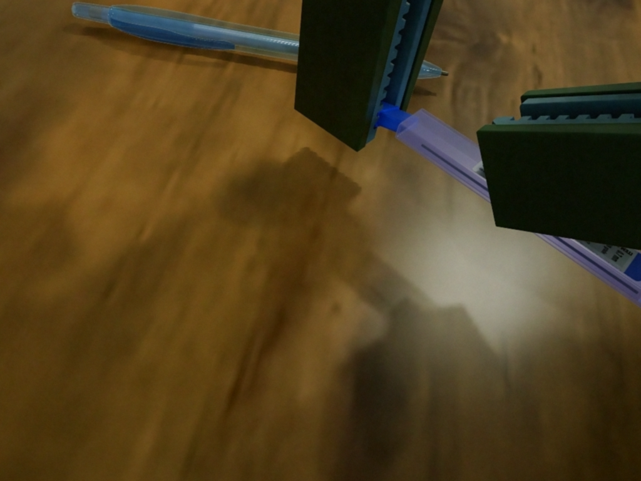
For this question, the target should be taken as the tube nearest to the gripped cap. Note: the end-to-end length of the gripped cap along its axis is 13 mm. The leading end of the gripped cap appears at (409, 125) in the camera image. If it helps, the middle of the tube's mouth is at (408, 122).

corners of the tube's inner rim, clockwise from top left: (399, 124), (421, 109), (417, 120), (396, 135)
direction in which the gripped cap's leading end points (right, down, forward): [0.75, 0.43, -0.51]
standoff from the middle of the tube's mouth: 0.9 mm
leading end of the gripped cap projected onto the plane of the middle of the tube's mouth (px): (412, 127)
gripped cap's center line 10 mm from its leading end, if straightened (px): (381, 106)
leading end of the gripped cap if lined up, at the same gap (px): (406, 120)

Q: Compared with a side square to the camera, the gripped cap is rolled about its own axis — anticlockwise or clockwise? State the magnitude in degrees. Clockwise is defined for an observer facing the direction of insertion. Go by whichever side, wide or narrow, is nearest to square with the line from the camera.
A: 18 deg clockwise

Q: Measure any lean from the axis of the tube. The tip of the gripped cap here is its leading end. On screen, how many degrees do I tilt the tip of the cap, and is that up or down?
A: 11°, down

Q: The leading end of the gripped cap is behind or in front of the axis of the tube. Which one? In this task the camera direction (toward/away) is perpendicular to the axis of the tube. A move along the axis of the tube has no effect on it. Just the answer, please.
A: behind

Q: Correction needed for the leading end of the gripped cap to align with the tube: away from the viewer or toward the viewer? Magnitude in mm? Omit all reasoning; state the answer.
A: 4.2 mm toward

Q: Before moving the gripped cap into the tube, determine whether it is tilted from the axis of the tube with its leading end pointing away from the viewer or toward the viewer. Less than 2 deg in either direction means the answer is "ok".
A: toward

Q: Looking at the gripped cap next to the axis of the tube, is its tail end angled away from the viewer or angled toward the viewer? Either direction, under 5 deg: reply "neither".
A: away

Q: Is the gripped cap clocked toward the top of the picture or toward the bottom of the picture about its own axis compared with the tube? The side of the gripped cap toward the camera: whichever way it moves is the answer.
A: up

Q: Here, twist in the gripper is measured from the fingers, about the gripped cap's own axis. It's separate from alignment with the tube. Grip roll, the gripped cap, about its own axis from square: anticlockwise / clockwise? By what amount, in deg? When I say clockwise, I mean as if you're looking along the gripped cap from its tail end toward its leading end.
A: 18 deg anticlockwise
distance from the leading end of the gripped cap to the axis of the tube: 4.3 mm
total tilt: 14 deg
